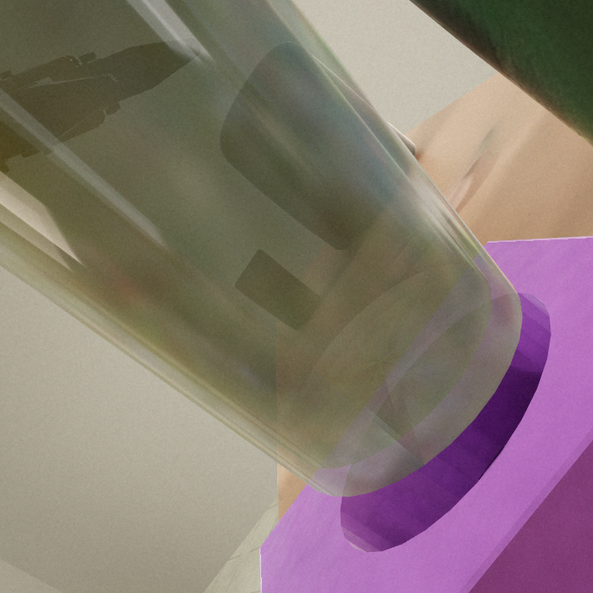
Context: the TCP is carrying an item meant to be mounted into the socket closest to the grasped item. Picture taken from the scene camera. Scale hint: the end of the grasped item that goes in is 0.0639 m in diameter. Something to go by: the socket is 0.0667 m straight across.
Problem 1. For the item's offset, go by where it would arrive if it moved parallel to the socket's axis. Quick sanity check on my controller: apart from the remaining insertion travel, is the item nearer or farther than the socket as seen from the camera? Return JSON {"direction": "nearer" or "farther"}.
{"direction": "farther"}

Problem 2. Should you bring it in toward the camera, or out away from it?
In toward the camera

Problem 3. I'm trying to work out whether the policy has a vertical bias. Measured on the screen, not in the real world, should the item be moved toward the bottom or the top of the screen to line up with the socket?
Bottom

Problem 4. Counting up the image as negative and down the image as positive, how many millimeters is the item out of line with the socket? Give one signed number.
-2.7 mm

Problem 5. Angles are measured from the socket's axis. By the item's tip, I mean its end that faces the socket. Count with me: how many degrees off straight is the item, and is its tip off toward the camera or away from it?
12 degrees, away from the camera.

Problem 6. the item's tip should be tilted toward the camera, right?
yes

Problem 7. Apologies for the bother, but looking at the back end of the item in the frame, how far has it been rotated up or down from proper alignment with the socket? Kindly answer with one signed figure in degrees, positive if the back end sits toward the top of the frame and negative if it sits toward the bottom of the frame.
+7°

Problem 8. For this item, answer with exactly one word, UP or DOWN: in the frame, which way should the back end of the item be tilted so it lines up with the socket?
DOWN
